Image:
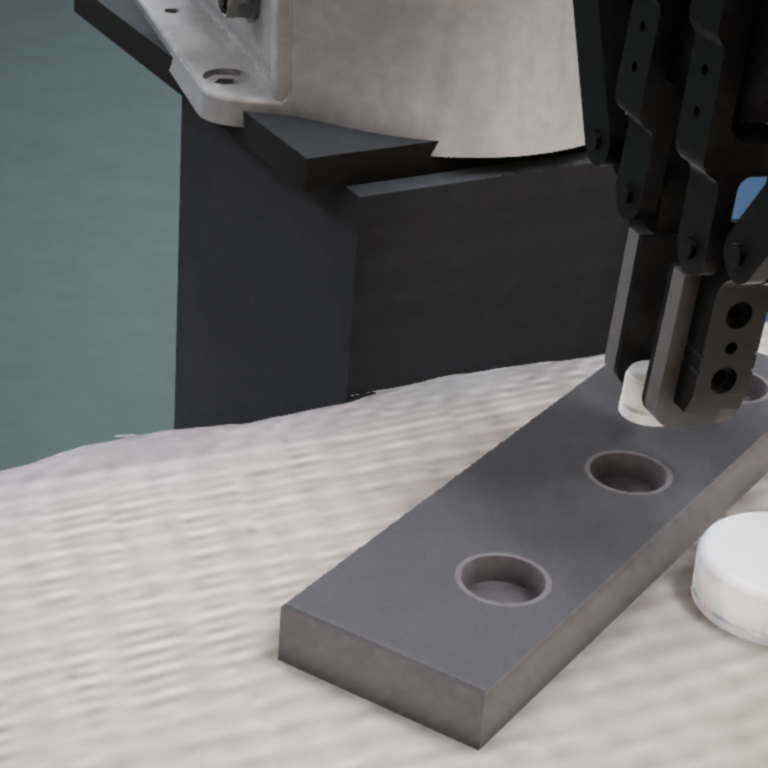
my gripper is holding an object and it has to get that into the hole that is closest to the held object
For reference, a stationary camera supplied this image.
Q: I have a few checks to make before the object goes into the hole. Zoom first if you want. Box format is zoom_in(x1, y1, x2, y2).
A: zoom_in(570, 380, 730, 540)
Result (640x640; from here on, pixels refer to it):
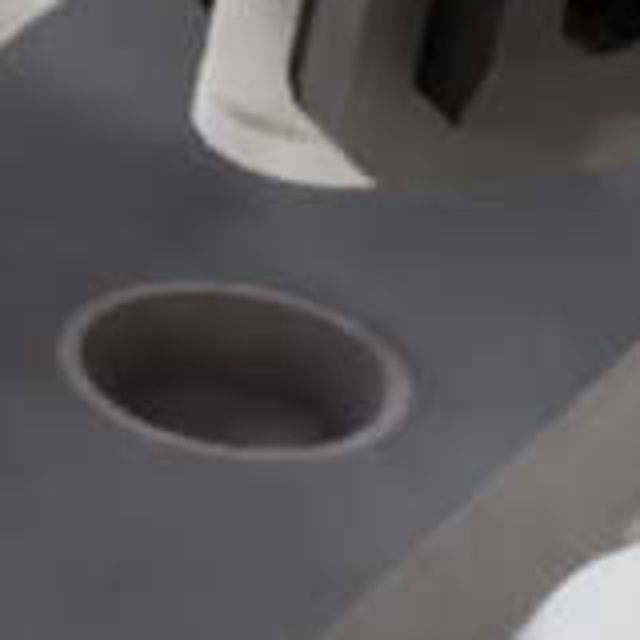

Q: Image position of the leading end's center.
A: [314, 128]

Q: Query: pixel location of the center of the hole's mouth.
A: [234, 369]

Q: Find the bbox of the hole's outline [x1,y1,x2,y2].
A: [78, 291, 389, 449]

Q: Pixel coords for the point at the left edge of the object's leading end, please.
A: [192, 111]

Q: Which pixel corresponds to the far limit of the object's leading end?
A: [322, 72]

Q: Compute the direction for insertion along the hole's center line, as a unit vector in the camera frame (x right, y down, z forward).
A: [-0.07, 0.89, 0.46]

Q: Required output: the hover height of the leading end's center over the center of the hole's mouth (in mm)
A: 15.9 mm

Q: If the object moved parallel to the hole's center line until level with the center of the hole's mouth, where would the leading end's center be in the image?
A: [279, 367]

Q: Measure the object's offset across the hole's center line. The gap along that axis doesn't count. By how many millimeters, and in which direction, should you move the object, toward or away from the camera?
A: 1.0 mm toward the camera

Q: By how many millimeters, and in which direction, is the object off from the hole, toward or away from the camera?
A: 1.0 mm away from the camera

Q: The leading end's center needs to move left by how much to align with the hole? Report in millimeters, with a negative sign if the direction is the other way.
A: 2.6

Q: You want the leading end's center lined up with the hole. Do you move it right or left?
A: Left
